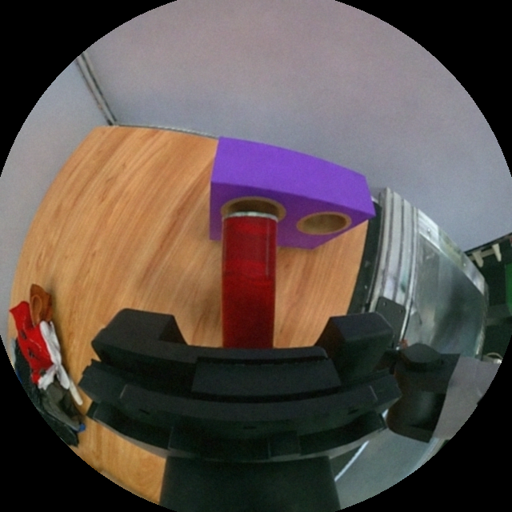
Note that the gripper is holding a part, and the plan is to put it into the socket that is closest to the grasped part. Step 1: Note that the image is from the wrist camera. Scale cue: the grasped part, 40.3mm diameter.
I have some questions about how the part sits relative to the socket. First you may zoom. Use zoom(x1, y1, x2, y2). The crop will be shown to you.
zoom(70, 130, 370, 430)
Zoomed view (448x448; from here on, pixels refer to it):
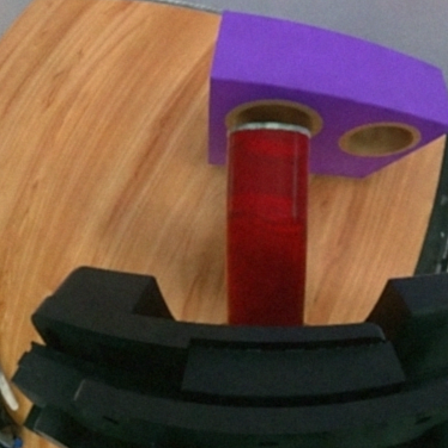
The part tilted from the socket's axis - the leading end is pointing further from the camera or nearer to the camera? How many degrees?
Nearer, 13°
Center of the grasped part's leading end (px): (268, 132)
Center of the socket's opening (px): (273, 125)
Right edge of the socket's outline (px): (313, 127)
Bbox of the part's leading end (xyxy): [227, 122, 310, 140]
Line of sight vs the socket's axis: 63°
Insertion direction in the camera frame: [0.02, -0.97, 0.24]
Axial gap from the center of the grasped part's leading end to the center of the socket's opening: 6.7 mm
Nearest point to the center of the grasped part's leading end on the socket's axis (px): (273, 137)
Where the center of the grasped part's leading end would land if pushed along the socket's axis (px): (269, 120)
